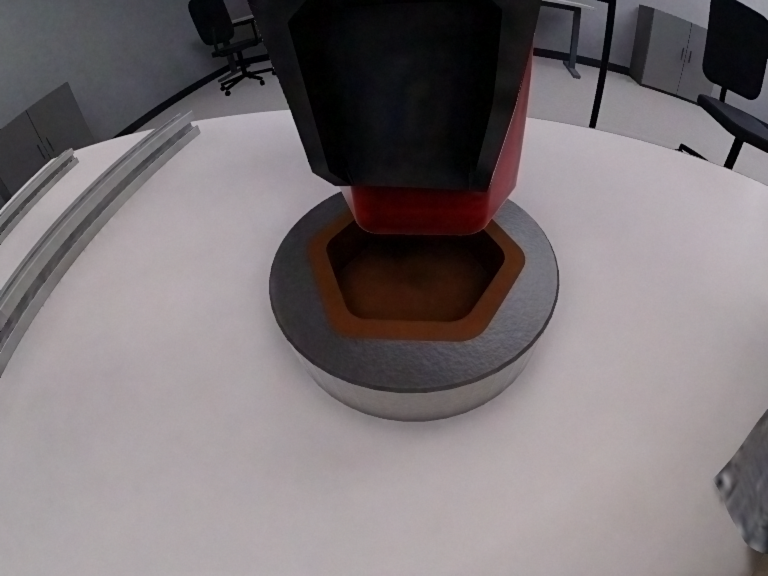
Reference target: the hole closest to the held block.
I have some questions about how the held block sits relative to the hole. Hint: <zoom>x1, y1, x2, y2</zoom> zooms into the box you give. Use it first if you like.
<zoom>280, 120, 650, 490</zoom>
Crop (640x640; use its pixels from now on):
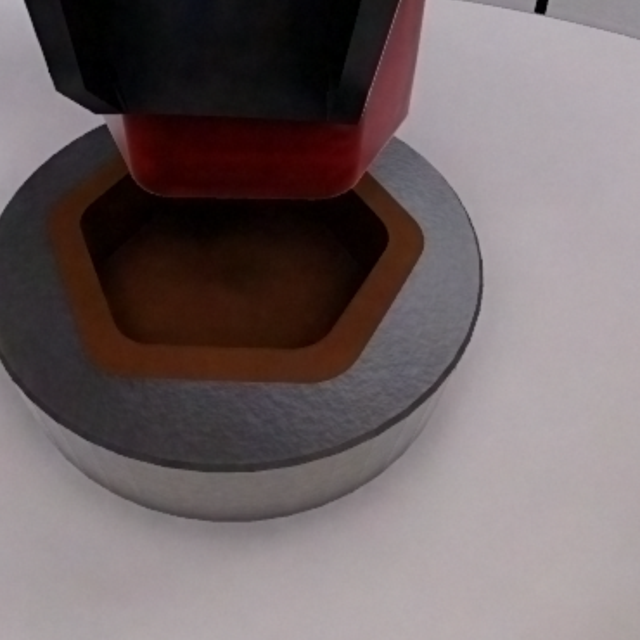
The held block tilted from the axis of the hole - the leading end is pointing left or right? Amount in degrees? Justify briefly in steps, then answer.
Leading end at (248, 108)
10 mm back along its center line: (246, 44)
If it were straight, that would be at (245, 44)
The difference has a component of 0.2 px right
At about 7.87 px/mm, that's 0.2 / 7.87 = 0.0 mm
Its top leans asin(0.0 / 10) = 0° that way
=> 0 degrees
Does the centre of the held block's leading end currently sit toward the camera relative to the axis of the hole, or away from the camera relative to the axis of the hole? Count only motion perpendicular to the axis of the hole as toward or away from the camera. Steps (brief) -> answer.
Leading end at (248, 108), hole at (229, 226)
Gap along the axis ≈ 13.6 mm
Pushed straight in, it lands at (250, 184)
Its miss has a component of 41.7 px away from the camera
Scale that way ≈ 4.57 px/mm
Offset = 41.7 / 4.57 = 9.1 mm
=> away
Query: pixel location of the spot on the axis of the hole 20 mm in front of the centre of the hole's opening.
(222, 106)
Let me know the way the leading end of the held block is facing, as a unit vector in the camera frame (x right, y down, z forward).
[0.09, 0.63, 0.77]
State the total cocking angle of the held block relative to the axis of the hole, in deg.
0
